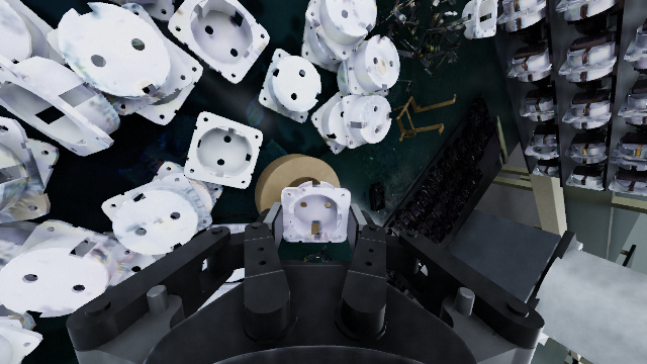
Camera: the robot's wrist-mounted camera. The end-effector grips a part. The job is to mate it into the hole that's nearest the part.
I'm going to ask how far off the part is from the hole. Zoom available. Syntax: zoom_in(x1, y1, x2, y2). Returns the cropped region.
zoom_in(240, 140, 350, 250)
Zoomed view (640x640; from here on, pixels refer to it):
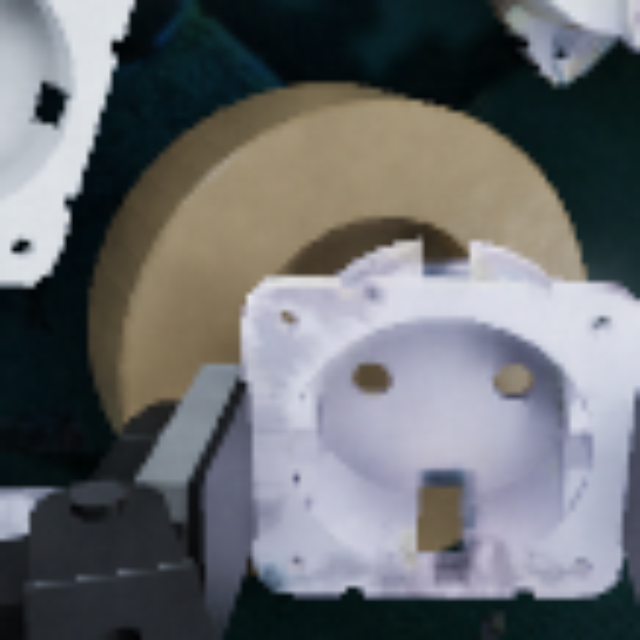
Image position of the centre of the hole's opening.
(376, 351)
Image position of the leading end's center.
(442, 375)
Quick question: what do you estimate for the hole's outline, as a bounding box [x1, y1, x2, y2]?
[242, 218, 498, 480]
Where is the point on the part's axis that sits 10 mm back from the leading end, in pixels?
(442, 414)
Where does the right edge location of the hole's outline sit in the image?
(498, 330)
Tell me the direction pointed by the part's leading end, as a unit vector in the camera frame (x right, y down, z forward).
[-0.03, -0.41, 0.91]
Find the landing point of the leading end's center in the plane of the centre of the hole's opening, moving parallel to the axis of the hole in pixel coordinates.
(374, 326)
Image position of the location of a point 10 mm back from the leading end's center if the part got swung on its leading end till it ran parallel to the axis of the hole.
(476, 399)
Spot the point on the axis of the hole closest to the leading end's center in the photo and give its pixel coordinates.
(444, 402)
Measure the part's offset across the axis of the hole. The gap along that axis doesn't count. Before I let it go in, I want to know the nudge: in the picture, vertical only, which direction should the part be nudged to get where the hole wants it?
Down
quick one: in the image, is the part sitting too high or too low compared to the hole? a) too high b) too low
a
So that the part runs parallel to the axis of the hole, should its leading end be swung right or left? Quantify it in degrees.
26 degrees left
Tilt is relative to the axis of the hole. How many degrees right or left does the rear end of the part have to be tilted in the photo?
26° right.
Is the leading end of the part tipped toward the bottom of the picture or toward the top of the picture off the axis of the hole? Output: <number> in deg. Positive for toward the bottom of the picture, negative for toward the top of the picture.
-10
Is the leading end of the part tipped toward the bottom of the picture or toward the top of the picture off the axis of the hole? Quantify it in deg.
10 degrees up
